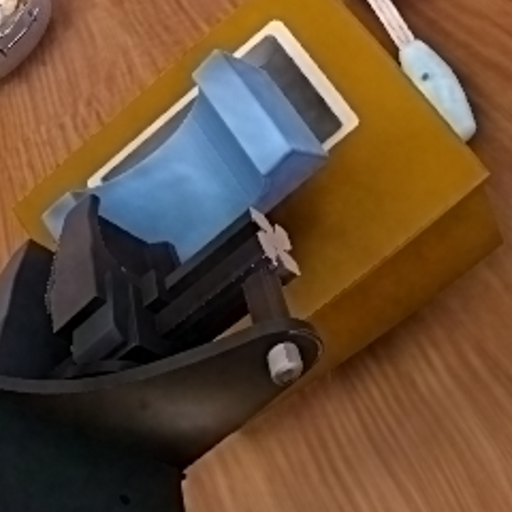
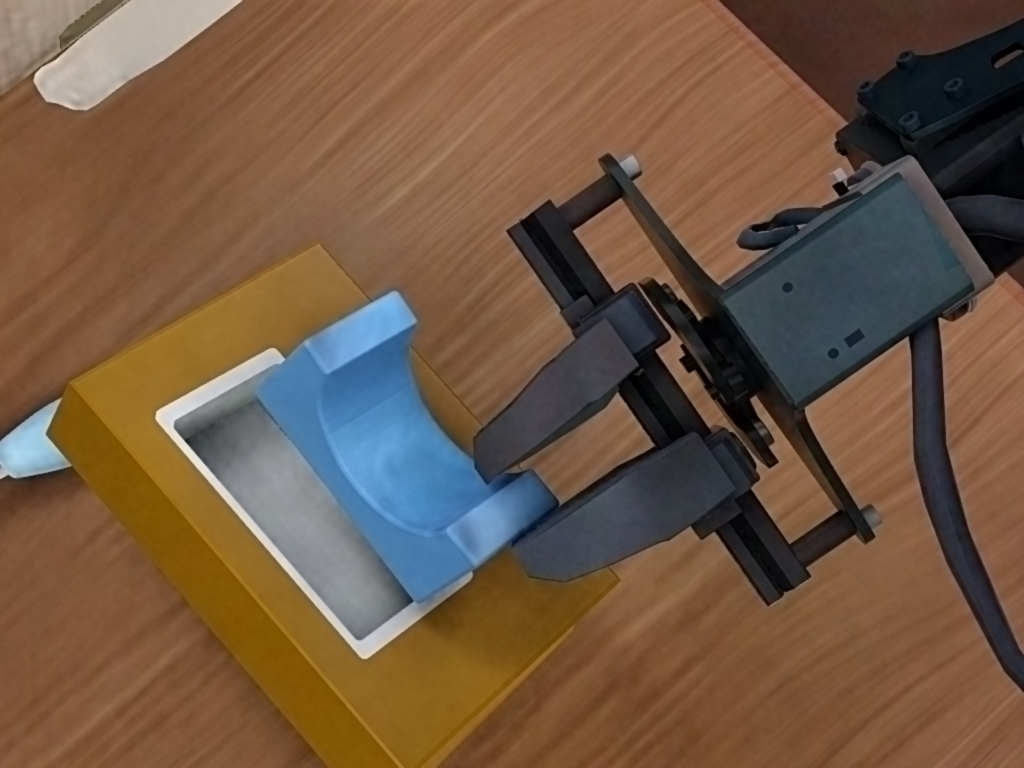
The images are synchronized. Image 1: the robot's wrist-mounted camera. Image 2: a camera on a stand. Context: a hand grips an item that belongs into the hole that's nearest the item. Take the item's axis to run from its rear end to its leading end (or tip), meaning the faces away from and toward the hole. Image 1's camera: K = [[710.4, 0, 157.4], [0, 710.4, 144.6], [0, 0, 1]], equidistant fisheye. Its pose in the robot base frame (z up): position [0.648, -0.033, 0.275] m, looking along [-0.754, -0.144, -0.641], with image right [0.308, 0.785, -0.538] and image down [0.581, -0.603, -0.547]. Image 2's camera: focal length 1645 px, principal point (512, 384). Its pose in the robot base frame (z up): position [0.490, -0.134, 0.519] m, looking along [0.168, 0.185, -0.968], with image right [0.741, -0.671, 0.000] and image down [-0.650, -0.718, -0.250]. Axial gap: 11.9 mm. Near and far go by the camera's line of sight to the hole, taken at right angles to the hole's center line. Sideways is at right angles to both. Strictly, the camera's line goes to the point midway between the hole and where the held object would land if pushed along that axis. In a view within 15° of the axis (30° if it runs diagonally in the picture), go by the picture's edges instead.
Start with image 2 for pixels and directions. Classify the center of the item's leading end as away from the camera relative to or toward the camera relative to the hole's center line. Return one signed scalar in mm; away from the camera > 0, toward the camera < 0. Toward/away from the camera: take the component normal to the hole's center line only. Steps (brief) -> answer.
Image 2: leading end at (377, 470), hole at (316, 496)
Image 1: leading end at (210, 190), hole at (216, 153)
Let g be the gap along the axis, d the offset away from image 2's camera, and s the offset to the right in image 2
s ≈ 7.4 mm
In image 2 it looks 13.5 mm out along the axis: 0.56 g + 0.83 d - 0.01 s = 13.5
In image 1 it looks -2.2 mm out along the axis: 0.3 g - 0.92 d + 0.26 s = -2.2
Solving: g = 11.9 mm, d = 8.4 mm
So: 8.4

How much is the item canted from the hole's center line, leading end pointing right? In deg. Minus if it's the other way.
-6

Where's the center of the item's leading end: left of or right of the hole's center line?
right

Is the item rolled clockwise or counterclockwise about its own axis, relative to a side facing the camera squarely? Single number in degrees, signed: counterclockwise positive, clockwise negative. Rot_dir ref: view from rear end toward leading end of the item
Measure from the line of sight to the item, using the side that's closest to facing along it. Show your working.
Across its leading end, its midline runs from (296, 364) to (459, 576)
Square to the camera, that would run from (290, 368) to (465, 571)
So it's rolled about 4° clockwise
So: -4

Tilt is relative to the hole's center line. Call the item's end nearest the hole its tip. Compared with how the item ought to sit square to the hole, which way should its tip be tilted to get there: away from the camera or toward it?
Toward it

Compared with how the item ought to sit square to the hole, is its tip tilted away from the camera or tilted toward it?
Away from the camera
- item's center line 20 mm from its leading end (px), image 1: (179, 189)
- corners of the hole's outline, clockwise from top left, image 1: (96, 181), (270, 31), (348, 122), (161, 275)
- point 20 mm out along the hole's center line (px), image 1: (195, 145)
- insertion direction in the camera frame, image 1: [0.35, 0.12, 0.93]
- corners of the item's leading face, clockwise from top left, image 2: (251, 392), (339, 336), (498, 544), (418, 610)
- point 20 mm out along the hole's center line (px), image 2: (347, 457)
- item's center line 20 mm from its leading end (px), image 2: (415, 437)
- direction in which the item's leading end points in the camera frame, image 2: [-0.49, 0.41, 0.77]
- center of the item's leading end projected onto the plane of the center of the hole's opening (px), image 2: (359, 493)
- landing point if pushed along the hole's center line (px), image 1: (222, 192)
